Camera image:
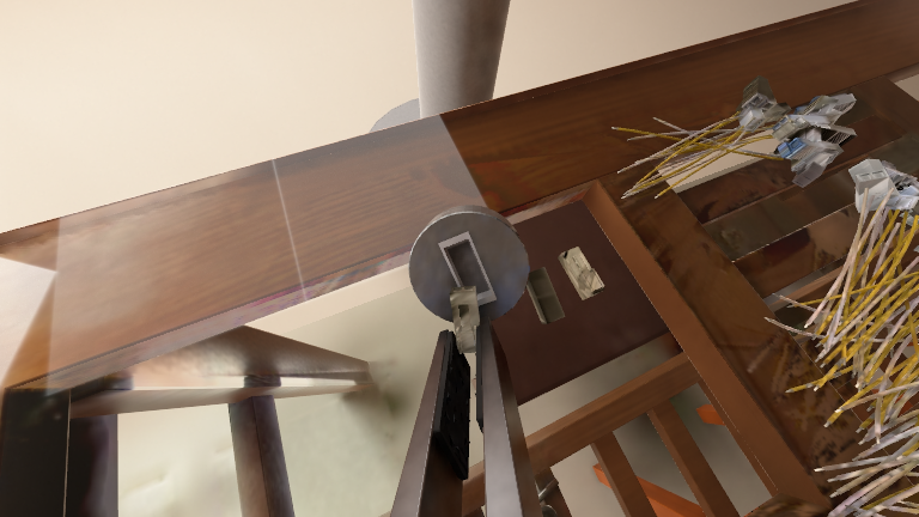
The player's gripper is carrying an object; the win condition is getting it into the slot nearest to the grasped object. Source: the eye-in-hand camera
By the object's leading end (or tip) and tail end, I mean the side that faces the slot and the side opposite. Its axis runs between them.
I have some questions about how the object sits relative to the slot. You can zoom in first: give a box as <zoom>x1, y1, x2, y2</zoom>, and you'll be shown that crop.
<zoom>350, 190, 590, 430</zoom>
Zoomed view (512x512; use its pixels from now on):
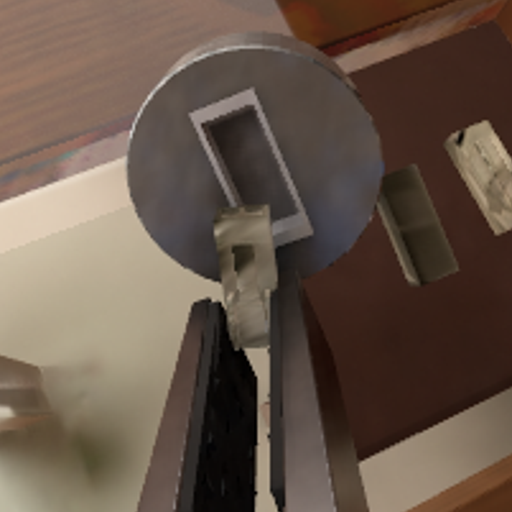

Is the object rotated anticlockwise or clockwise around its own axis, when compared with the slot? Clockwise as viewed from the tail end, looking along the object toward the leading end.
clockwise

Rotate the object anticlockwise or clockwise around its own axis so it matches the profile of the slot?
anticlockwise

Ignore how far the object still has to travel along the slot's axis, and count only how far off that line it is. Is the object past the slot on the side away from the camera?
Yes

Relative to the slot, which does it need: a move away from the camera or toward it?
toward

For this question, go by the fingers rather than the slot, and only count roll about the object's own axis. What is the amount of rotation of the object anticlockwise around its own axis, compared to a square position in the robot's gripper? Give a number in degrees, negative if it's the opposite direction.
-15

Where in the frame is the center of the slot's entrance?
x=253, y=175

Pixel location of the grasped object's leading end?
x=251, y=268

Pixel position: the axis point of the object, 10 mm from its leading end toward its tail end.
x=247, y=289

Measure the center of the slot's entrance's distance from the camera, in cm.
13.6 cm

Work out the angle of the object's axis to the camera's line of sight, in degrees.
25 degrees

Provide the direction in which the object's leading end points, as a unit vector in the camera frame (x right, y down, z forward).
[0.09, -0.23, 0.97]

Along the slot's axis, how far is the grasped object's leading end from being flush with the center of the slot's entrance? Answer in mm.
6.5 mm

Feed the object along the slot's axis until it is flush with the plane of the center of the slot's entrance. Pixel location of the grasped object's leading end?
x=251, y=253
